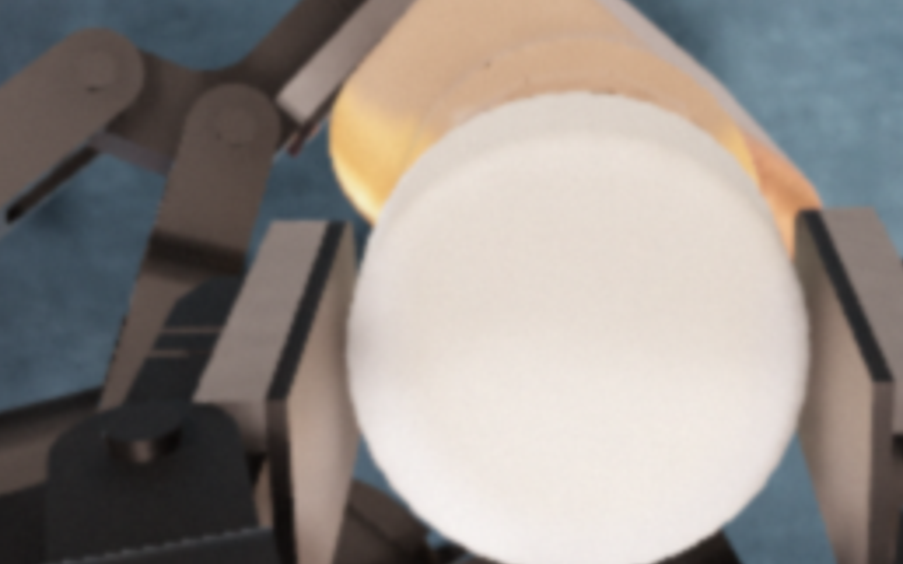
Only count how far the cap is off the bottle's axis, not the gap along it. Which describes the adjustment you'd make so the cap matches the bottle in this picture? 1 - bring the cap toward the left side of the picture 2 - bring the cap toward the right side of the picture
2
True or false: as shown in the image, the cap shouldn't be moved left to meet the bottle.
True
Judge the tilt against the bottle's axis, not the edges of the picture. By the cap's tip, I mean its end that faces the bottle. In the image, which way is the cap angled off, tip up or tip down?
Tip up
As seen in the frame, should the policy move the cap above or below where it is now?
Above
